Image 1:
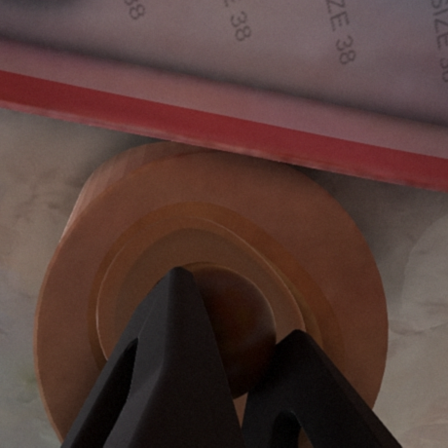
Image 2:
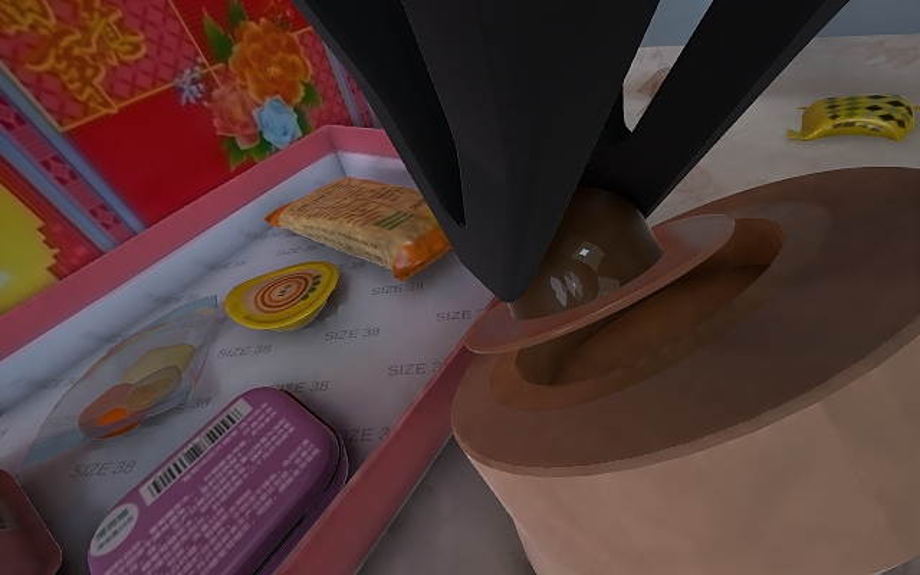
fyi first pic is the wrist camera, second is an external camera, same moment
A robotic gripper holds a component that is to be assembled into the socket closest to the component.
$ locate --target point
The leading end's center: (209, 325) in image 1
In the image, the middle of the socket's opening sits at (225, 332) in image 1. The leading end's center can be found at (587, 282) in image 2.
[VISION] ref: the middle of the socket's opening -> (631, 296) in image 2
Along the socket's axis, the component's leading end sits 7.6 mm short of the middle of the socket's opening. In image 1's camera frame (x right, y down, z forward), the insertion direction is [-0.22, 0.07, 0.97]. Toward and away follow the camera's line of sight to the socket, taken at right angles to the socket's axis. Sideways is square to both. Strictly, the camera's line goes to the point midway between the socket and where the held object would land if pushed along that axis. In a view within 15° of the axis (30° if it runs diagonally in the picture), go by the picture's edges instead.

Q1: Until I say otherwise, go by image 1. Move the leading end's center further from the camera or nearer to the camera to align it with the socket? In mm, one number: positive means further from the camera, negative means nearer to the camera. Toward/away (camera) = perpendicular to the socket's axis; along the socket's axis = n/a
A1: 6
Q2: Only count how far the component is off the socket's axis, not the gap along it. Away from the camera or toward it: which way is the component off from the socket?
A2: toward
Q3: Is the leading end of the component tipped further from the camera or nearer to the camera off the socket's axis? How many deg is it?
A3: nearer, 7°
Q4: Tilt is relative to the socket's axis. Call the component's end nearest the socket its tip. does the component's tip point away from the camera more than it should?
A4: no
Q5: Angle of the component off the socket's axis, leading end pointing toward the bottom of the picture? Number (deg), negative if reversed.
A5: -1
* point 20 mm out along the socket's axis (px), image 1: (257, 348)
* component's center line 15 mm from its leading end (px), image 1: (239, 343)
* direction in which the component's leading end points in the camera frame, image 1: [-0.31, -0.01, 0.95]
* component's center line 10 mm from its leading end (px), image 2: (564, 233)
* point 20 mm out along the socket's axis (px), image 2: (575, 207)
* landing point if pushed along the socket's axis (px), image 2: (609, 316)
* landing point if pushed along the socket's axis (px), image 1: (199, 320)
